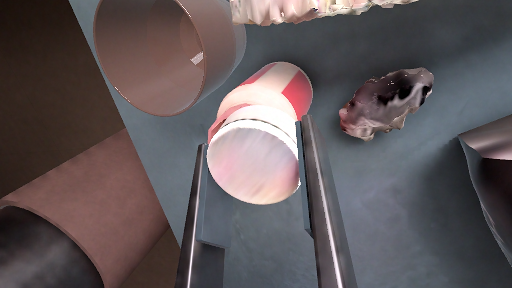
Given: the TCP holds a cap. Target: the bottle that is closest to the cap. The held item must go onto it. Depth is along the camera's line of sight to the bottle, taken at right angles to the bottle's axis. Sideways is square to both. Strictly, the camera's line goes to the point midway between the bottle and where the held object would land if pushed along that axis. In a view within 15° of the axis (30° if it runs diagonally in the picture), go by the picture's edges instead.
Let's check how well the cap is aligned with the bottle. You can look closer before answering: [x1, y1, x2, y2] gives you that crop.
[150, 60, 350, 260]
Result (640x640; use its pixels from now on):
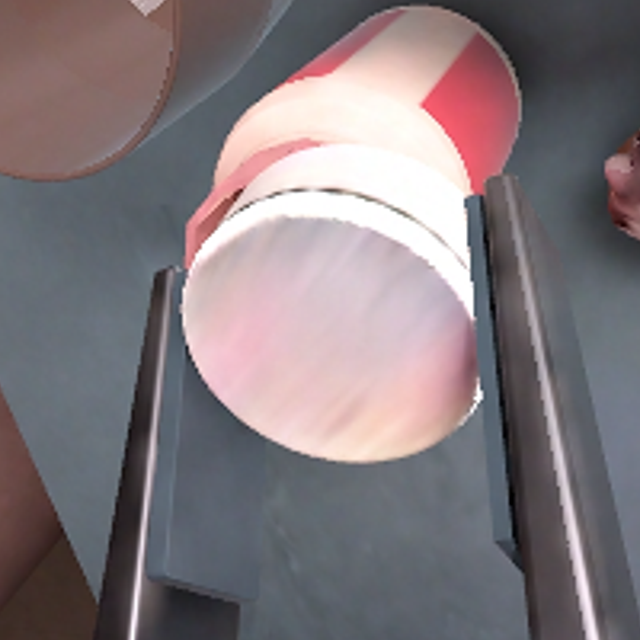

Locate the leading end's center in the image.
(360, 271)

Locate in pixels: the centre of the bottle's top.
(285, 278)

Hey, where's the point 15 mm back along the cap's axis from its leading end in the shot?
(336, 330)

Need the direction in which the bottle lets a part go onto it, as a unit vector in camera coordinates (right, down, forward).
[0.32, -0.46, 0.83]

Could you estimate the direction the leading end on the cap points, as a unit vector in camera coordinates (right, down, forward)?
[0.23, -0.52, 0.82]

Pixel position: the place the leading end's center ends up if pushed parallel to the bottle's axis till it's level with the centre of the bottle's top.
(366, 262)

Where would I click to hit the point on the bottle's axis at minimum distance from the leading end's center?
(278, 287)

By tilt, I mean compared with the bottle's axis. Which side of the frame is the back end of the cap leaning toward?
Right

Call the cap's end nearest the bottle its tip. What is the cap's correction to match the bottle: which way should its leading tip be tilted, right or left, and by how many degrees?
Right, 6.0 degrees

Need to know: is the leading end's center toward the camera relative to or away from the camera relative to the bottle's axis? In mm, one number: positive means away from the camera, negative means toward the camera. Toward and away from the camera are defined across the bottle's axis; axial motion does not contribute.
-11.2

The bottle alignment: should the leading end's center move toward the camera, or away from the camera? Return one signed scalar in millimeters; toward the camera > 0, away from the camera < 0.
-11.2

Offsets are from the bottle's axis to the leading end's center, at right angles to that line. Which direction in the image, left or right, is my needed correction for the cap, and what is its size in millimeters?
Left, 8.5 mm
